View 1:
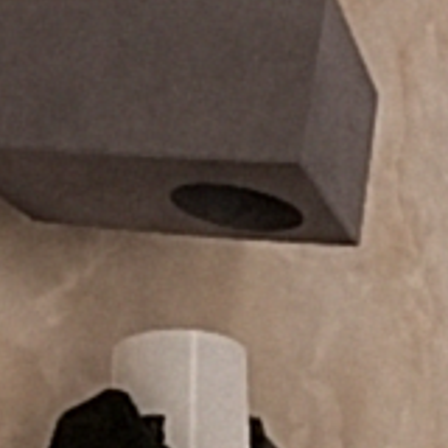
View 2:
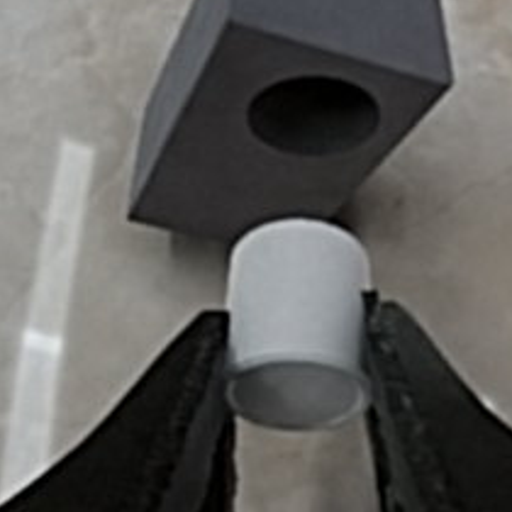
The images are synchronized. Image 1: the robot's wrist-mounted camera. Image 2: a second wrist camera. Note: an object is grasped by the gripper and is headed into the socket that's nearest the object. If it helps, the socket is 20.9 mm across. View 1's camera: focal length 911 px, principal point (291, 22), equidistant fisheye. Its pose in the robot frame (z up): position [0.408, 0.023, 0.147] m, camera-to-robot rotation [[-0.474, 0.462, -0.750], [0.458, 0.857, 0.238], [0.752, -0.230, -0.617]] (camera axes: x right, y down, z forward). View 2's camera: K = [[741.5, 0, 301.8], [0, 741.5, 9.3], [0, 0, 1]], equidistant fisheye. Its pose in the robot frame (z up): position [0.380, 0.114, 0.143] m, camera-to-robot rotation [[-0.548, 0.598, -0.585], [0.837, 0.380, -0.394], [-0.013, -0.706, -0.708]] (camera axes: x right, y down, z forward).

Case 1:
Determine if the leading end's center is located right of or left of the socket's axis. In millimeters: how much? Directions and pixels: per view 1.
4.2 mm left
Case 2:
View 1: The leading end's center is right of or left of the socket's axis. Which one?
Left
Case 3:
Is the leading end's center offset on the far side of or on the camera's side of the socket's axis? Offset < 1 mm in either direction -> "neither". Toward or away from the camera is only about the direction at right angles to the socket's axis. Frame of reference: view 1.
Far side
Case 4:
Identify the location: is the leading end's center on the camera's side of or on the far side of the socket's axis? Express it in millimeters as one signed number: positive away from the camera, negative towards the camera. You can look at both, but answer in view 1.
1.8
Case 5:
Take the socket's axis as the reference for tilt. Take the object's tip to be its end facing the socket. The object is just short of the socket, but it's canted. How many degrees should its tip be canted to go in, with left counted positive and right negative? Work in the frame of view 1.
-10°
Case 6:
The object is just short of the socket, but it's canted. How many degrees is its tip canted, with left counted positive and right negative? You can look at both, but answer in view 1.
+10°
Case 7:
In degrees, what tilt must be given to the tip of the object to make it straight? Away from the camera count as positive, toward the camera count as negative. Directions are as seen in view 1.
-13°
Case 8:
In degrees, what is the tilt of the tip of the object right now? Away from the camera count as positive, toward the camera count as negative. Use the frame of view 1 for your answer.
+13°
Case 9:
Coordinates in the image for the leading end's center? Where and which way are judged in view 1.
(179, 354)
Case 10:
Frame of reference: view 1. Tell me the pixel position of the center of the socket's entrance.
(236, 209)
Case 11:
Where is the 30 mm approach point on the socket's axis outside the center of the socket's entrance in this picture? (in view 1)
(200, 401)
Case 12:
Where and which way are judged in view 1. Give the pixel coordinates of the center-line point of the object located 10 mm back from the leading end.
(180, 418)
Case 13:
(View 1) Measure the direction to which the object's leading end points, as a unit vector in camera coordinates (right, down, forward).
[-0.06, -0.75, 0.66]
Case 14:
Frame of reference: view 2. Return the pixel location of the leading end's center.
(300, 267)
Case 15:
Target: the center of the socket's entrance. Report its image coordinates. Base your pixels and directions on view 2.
(313, 118)
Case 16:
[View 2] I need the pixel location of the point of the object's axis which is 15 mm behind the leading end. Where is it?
(296, 353)
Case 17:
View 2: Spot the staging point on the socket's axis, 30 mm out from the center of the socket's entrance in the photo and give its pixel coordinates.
(313, 298)
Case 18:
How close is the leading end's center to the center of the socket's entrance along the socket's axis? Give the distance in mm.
23.5 mm
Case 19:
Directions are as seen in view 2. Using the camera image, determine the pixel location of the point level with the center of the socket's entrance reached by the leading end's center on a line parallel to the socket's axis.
(301, 134)
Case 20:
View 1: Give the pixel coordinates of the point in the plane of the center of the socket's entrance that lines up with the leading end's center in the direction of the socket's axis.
(208, 207)
